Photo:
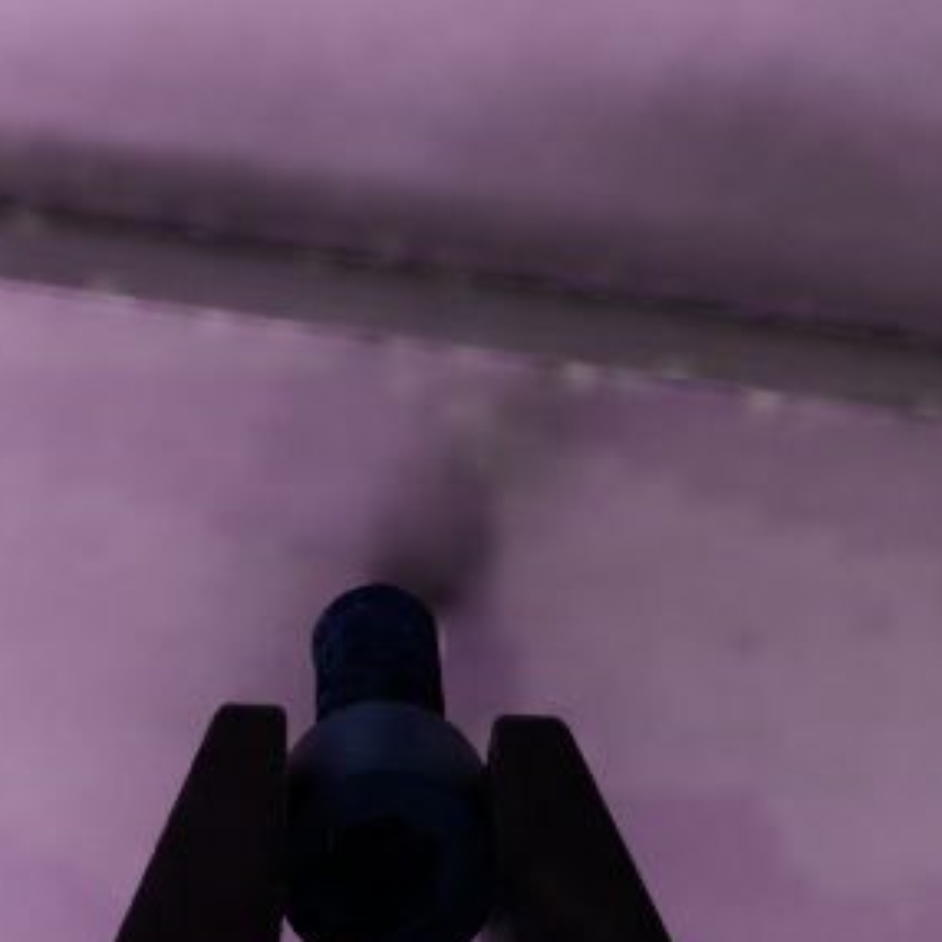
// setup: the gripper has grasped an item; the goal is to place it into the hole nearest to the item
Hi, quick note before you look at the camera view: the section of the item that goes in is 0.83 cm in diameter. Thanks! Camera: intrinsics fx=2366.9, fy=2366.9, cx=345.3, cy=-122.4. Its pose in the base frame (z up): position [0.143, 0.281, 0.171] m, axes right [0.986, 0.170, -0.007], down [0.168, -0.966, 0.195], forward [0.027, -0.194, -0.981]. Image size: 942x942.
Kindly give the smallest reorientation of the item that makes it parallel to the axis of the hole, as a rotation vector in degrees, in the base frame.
[3, 0, 0]
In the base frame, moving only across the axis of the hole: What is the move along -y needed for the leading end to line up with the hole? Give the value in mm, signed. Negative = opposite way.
+2.9
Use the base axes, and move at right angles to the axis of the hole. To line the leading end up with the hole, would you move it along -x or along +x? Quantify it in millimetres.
0.7 mm +x
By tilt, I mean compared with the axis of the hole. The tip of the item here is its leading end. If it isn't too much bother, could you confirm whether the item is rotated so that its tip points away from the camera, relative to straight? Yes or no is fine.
Yes
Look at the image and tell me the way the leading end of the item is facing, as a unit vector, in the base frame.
[0.00, -0.05, -1.00]
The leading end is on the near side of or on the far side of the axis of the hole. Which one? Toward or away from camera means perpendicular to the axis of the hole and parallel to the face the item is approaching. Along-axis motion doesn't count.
Near side
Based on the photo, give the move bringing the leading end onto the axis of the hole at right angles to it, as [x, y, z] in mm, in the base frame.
[0.7, -2.9, 0.0]
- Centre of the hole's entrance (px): (378, 647)
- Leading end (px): (375, 637)
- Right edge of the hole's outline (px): (443, 647)
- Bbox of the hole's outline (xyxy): [312, 588, 442, 706]
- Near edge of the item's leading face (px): (375, 579)
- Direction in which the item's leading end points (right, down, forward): [0.00, -0.14, 0.99]
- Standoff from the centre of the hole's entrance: 4.0 mm
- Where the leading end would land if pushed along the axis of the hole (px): (375, 608)
